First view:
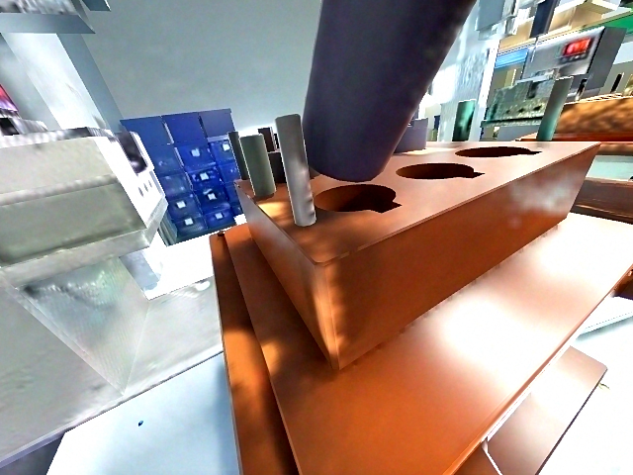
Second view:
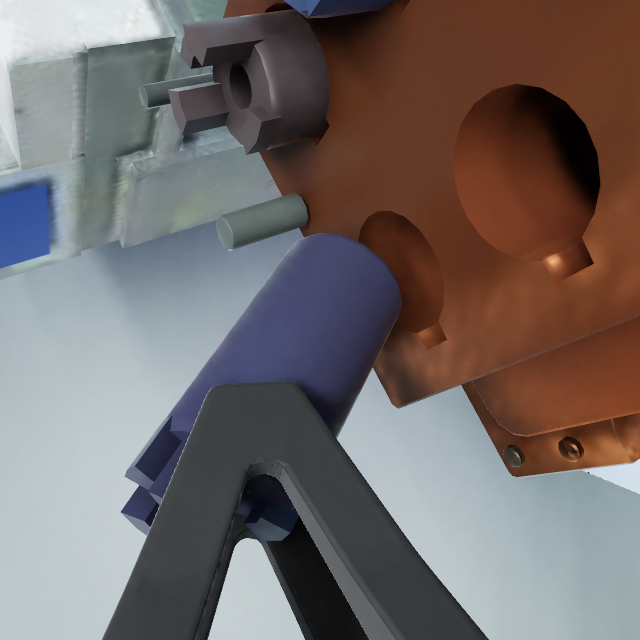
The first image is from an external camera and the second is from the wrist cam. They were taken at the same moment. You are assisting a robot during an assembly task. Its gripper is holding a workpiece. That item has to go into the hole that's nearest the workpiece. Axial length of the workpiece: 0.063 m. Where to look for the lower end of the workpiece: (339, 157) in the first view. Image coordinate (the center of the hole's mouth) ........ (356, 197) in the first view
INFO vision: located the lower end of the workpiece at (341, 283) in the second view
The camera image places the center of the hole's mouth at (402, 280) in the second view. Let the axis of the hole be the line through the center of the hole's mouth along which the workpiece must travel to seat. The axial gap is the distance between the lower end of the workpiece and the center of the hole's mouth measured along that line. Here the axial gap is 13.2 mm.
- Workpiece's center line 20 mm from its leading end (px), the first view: (363, 88)
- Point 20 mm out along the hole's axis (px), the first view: (353, 133)
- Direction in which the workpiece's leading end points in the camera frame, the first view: [-0.23, 0.62, 0.75]
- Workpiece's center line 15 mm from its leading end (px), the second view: (312, 330)
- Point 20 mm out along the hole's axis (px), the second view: (332, 311)
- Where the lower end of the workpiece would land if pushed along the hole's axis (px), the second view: (386, 264)
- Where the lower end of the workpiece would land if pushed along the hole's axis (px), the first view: (342, 195)

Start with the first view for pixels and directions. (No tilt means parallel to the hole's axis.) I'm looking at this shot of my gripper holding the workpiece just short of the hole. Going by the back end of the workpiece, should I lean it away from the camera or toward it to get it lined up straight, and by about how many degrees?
Away from the camera, 20°

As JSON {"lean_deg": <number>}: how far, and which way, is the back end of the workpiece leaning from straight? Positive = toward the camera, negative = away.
{"lean_deg": 20}

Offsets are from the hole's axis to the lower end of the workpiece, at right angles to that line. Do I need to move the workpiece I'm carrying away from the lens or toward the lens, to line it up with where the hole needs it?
I need to move it toward the lens.

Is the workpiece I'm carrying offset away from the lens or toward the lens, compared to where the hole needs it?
It's offset away from the lens.
